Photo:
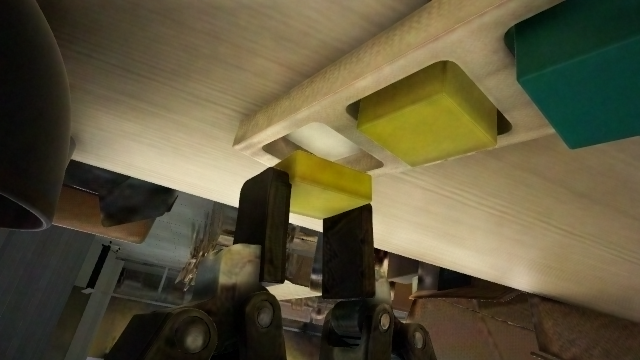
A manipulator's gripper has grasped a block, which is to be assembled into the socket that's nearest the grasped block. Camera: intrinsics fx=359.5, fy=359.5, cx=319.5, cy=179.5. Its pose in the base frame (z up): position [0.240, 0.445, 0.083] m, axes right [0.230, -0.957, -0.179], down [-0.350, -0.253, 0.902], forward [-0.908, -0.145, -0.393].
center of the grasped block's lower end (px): (311, 175)
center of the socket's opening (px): (321, 156)
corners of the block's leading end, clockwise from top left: (253, 177), (297, 147), (373, 174), (322, 196)
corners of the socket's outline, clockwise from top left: (258, 148), (317, 119), (388, 166), (324, 183)
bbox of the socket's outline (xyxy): [258, 119, 388, 183]
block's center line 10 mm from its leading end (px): (310, 201)
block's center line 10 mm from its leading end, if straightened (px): (306, 200)
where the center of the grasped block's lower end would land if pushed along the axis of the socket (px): (318, 142)

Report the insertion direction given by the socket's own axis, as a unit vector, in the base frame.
[0.00, 0.00, -1.00]

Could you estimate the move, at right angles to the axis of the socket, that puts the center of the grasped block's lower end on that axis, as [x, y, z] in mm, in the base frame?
[-11.1, -3.9, 0.0]

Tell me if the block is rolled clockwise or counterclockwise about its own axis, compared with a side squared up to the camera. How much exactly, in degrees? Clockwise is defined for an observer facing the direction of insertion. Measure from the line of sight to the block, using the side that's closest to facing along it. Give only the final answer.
clockwise, 33°

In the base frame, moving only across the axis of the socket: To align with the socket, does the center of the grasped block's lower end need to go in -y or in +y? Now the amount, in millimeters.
-y, 4 mm

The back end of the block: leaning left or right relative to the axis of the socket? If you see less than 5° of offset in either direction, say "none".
right

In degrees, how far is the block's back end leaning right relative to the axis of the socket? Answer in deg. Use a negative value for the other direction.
8

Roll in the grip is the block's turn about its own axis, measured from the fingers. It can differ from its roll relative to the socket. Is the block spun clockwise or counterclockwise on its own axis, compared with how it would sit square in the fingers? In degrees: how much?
counterclockwise, 5°

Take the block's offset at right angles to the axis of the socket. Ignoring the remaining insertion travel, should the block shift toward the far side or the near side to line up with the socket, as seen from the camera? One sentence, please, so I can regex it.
It should shift toward the far side.

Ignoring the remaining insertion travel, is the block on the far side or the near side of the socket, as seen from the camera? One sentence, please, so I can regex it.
It is on the near side.

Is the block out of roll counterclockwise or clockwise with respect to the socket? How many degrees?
counterclockwise, 6°

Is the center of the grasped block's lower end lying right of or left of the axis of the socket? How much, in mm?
left, 2 mm
